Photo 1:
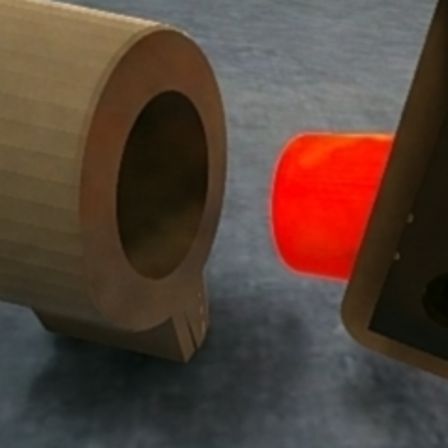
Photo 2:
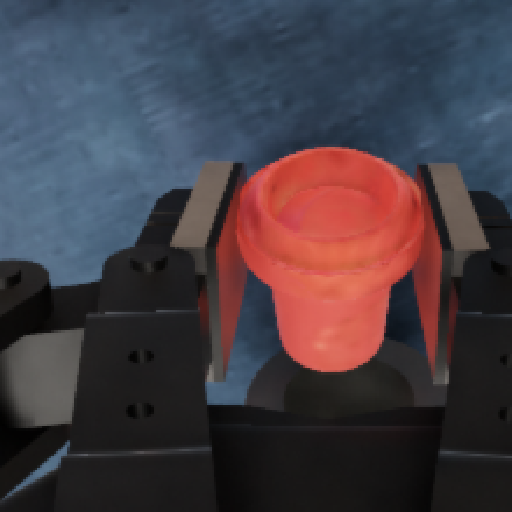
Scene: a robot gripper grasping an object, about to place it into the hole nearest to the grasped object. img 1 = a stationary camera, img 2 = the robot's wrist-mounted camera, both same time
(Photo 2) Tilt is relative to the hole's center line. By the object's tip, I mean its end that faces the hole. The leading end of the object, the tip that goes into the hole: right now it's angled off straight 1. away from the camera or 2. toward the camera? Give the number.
1

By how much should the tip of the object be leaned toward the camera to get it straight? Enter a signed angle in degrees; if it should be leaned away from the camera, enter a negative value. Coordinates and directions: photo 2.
8°

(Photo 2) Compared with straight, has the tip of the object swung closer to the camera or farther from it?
farther

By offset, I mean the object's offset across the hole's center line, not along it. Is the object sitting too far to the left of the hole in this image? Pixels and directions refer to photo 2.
Yes

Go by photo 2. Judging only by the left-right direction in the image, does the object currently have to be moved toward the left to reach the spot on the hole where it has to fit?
No
